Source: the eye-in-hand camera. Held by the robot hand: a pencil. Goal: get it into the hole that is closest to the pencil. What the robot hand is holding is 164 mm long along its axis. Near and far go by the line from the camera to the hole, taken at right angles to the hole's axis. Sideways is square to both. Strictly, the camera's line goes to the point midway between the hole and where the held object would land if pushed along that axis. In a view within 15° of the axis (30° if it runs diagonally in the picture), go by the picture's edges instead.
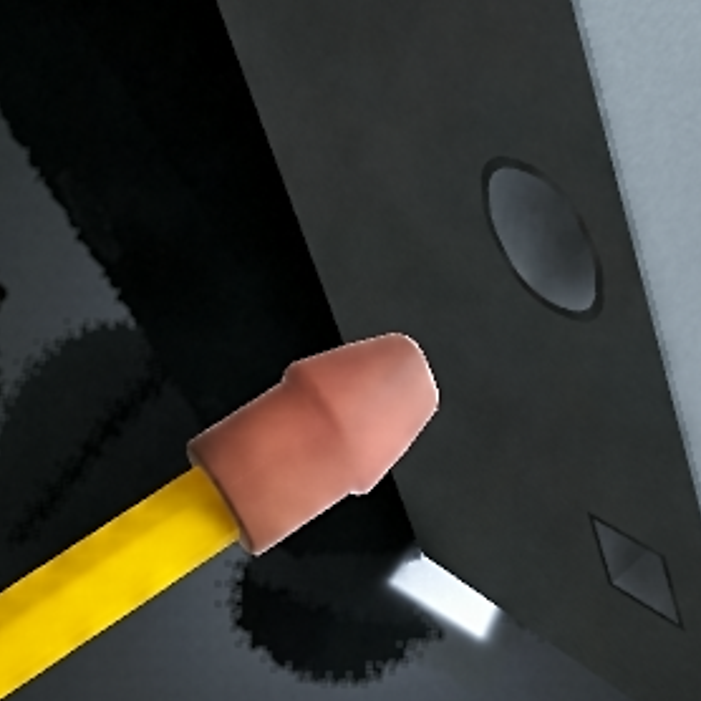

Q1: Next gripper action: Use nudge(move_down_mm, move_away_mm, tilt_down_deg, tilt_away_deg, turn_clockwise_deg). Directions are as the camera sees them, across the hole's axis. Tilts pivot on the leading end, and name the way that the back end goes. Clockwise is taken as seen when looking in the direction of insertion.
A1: nudge(-2.9, 2.7, 3, -8, 0)
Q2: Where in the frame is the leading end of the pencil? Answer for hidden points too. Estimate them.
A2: (421,366)
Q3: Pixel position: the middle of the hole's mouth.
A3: (540,240)
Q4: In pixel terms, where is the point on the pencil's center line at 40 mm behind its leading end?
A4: (42,618)
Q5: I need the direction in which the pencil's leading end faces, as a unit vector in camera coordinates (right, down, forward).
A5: [0.82, -0.48, 0.32]
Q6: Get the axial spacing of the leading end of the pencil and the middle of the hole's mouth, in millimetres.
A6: 20.0 mm
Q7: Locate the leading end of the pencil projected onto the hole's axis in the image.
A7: (394,348)
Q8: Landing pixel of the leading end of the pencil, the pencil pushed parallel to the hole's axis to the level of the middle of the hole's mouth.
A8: (569,255)
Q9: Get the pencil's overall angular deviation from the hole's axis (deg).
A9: 8.4 degrees
